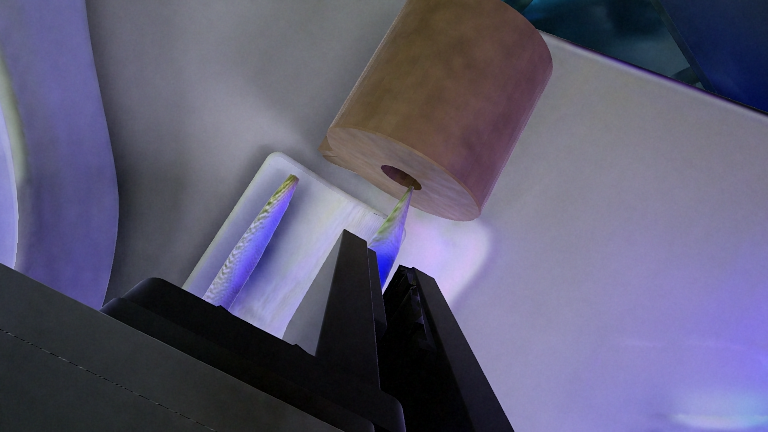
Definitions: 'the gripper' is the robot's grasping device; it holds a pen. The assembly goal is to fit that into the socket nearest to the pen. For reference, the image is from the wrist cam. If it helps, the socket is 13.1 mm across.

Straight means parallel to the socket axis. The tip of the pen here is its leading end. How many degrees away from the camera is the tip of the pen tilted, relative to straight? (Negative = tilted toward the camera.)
15°
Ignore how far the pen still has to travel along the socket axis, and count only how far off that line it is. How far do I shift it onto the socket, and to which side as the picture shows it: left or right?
3.9 mm to the left
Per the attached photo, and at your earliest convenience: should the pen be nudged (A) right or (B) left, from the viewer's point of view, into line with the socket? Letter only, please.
B
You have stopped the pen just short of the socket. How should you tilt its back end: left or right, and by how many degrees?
Left, 4°
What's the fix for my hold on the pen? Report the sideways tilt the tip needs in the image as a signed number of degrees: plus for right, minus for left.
4°
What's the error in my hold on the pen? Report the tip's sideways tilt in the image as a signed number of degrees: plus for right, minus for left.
-4°
